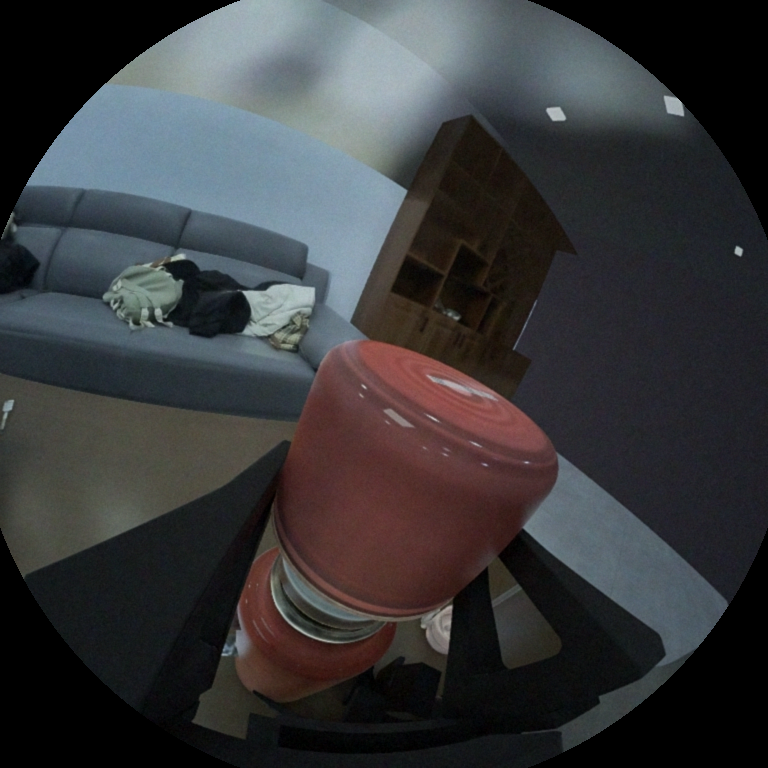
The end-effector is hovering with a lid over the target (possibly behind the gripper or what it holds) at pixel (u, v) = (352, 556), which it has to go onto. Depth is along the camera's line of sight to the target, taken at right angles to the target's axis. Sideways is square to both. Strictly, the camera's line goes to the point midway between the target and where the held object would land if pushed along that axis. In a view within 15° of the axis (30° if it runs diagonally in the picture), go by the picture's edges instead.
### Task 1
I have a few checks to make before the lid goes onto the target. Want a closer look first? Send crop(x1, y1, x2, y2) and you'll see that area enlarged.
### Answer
crop(150, 350, 520, 720)
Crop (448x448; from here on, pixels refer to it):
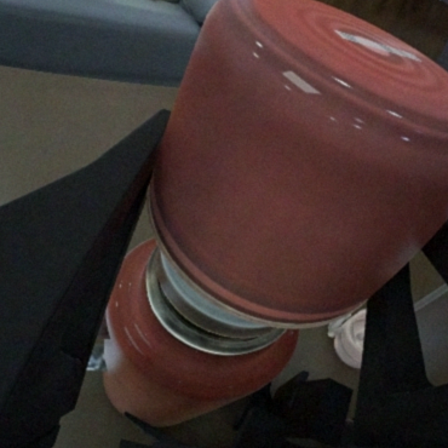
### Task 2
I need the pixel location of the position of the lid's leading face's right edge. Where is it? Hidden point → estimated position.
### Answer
(381, 269)
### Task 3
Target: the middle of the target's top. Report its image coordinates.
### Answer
(245, 250)
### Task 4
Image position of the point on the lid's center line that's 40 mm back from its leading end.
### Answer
(351, 85)
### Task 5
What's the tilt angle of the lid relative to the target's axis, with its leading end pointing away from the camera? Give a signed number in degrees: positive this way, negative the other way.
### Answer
0
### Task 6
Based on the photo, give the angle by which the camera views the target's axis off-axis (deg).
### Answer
38°
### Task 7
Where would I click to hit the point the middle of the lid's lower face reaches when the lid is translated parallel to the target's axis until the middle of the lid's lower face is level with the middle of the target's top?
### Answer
(242, 261)
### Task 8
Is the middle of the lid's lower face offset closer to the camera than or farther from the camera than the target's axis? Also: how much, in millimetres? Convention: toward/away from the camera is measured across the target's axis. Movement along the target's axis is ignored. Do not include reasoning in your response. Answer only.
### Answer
Closer, 4 mm
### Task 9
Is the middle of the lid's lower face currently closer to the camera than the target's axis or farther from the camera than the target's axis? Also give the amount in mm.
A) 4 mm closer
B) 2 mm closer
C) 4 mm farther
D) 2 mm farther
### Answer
A
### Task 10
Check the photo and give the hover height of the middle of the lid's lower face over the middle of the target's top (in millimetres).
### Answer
25 mm
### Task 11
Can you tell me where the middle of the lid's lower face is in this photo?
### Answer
(274, 213)
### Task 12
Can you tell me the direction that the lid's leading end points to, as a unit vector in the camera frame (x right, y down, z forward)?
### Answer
[-0.39, 0.87, 0.30]
